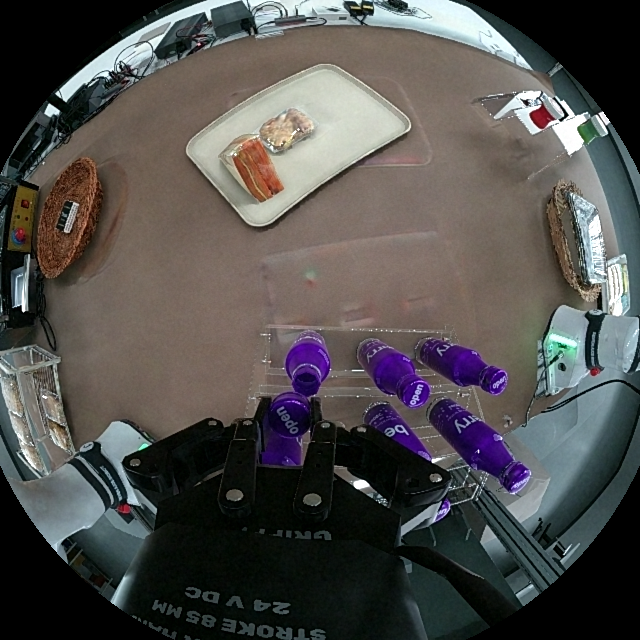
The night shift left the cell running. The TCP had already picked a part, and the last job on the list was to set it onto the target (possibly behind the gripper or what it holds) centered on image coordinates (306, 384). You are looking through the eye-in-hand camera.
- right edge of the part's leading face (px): (312, 413)
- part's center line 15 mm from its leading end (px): (289, 418)
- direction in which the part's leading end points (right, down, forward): [-0.04, 0.05, 1.00]
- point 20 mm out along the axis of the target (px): (305, 393)
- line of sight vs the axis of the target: 20°
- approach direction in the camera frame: [-0.03, -0.08, 1.00]
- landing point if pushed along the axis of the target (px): (294, 392)
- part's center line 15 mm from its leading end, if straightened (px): (289, 421)
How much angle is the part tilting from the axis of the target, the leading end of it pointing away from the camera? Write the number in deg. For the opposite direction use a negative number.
7
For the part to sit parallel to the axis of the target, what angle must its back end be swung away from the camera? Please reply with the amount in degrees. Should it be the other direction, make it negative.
7
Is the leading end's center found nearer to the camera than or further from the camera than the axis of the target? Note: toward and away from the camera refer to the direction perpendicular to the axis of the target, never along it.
further
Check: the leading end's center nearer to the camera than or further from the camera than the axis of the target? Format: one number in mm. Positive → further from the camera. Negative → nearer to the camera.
9
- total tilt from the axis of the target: 7°
